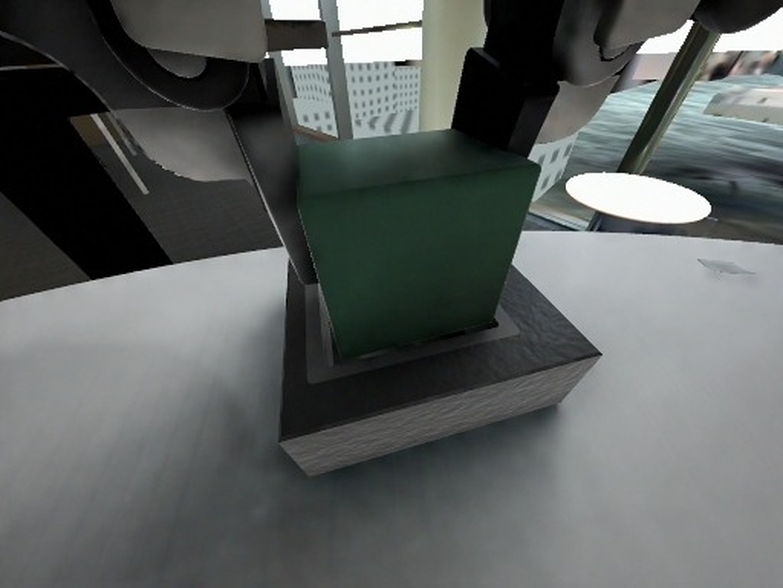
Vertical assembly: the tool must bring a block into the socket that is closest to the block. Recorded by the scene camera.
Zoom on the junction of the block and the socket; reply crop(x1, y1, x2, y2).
crop(250, 90, 590, 430)
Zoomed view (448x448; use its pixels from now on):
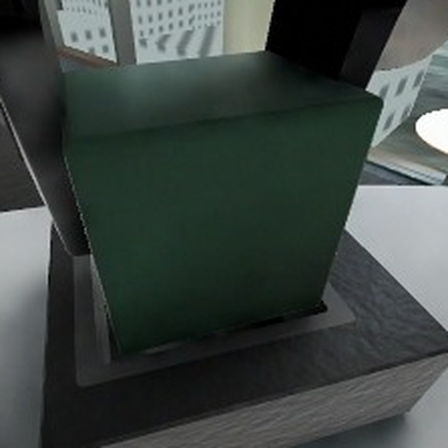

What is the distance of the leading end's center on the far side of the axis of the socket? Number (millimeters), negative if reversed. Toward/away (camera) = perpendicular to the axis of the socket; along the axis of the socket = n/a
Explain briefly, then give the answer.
Leading end at (200, 274), socket at (193, 268)
Gap along the axis ≈ 0.9 mm
Pushed straight in, it lands at (200, 277)
Its miss has a component of 8.7 px closer to the camera
Scale that way ≈ 3.29 px/mm
Offset = 8.7 / 3.29 = 2.6 mm
Final answer: -2.6
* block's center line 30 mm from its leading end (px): (197, 125)
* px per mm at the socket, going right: 4.7
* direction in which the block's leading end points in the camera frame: [0.04, 0.75, 0.67]
